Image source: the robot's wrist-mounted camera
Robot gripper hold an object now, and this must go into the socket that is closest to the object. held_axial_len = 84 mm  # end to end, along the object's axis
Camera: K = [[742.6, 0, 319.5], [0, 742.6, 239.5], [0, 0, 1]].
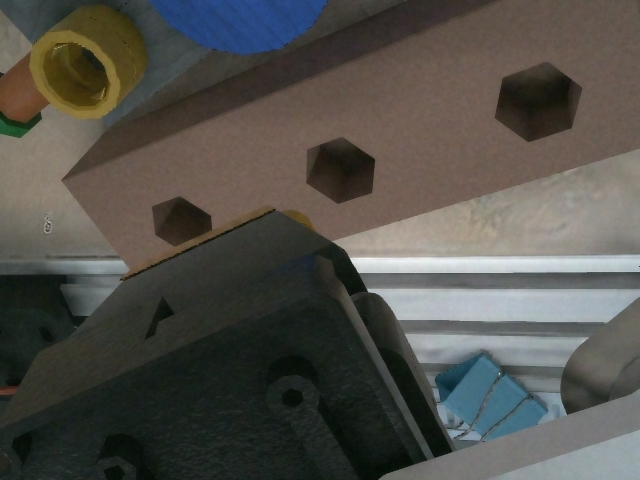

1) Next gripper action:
Tilt the object's rear end 7° left and 14° away from the camera, pivoting on its leading end. Move the object 8.9 mm right and 3.0 mm away from the camera. Then push it straight in.
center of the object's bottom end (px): (290, 228)
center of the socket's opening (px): (339, 171)
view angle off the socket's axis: 33°
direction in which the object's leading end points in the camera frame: [0.01, -0.43, 0.90]
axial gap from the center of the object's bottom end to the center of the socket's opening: 46.5 mm
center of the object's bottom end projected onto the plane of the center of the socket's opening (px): (319, 156)
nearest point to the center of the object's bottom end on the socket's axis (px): (313, 245)
